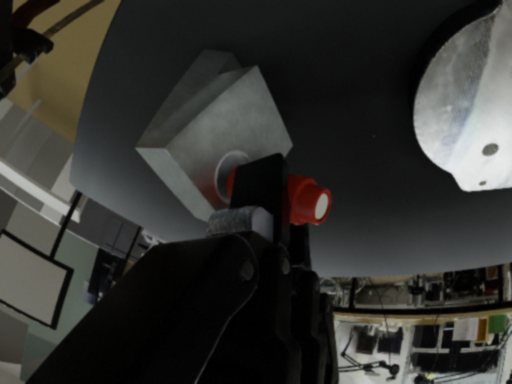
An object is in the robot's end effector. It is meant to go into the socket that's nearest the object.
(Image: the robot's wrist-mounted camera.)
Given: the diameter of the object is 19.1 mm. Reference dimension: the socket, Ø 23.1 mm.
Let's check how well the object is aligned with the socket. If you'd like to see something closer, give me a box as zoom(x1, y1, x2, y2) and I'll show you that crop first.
zoom(180, 70, 390, 280)
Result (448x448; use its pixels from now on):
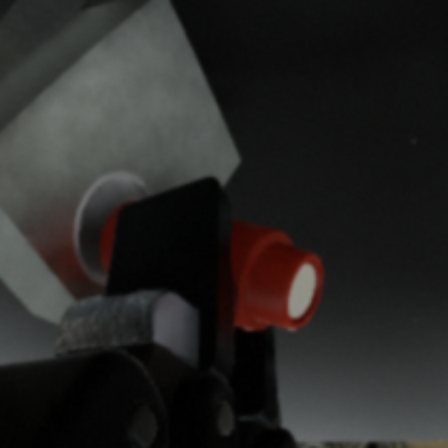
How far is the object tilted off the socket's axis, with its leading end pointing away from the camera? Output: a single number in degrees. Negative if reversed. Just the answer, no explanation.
+2.4
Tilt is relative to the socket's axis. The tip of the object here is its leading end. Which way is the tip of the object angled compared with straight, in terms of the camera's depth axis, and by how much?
Away from the camera, 2.4°
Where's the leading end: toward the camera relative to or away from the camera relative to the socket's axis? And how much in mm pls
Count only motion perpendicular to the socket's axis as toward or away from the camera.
away, 2.8 mm
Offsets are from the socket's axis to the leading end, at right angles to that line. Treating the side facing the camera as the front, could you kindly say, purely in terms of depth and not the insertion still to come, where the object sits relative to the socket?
Behind it
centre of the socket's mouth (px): [118, 229]
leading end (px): [131, 241]
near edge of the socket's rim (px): [79, 222]
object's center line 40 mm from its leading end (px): [286, 286]
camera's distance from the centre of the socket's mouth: 11.5 cm
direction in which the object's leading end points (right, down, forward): [-0.71, -0.22, 0.67]
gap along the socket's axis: 1.8 mm
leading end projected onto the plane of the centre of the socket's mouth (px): [126, 240]
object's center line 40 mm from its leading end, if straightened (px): [293, 272]
